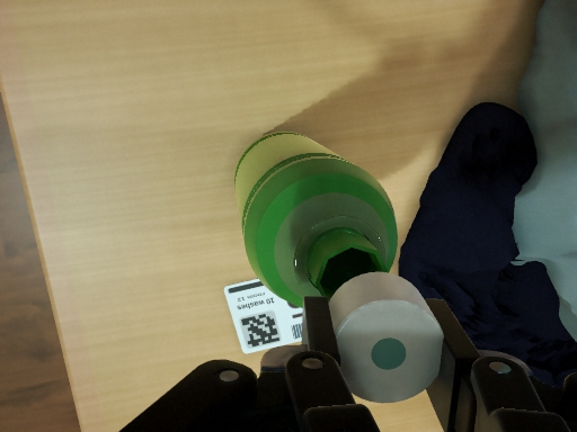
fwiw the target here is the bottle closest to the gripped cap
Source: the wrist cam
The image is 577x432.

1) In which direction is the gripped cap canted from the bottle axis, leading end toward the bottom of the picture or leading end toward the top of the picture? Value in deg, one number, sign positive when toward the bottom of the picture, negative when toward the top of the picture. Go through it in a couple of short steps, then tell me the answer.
Leading end at (375, 319)
20 mm back along its center line: (388, 352)
If it were straight, that would be at (396, 349)
The difference has a component of 2.8 px toward the bottom of the picture
At about 3.57 px/mm, that's 2.8 / 3.57 = 0.8 mm
Its rear end leans asin(0.8 / 20) = 2° that way, so its leading end points toward the top of the picture
=> -2

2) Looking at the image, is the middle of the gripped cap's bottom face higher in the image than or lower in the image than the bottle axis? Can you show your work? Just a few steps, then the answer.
Leading end at (375, 319), bottle at (352, 279)
Gap along the axis ≈ 21.2 mm
Pushed straight on, it lands at (358, 293)
Its miss has a component of 14.3 px toward the bottom of the picture
Scale that way ≈ 2.9 px/mm
Offset = 14.3 / 2.9 = 4.9 mm
=> lower

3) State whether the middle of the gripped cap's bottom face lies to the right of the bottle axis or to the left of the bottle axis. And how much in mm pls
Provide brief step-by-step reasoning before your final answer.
Leading end at (375, 319), bottle at (352, 279)
Gap along the axis ≈ 21.2 mm
Pushed straight on, it lands at (358, 293)
Its miss has a component of 5.6 px right
Scale that way ≈ 3.0 px/mm
Offset = 5.6 / 3.0 = 1.9 mm
=> right, 1.9 mm

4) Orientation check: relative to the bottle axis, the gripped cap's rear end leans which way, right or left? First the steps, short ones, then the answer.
Leading end at (375, 319)
20 mm back along its center line: (388, 352)
If it were straight, that would be at (396, 349)
The difference has a component of 8.0 px left
At about 3.77 px/mm, that's 8.0 / 3.77 = 2.1 mm
Its rear end leans asin(2.1 / 20) = 6° that way, so its leading end points right
=> left

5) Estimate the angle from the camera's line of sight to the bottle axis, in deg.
23 deg

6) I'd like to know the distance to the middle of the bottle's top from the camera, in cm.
18.8 cm

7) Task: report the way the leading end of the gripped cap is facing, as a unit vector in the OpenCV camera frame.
[-0.02, -0.26, 0.96]
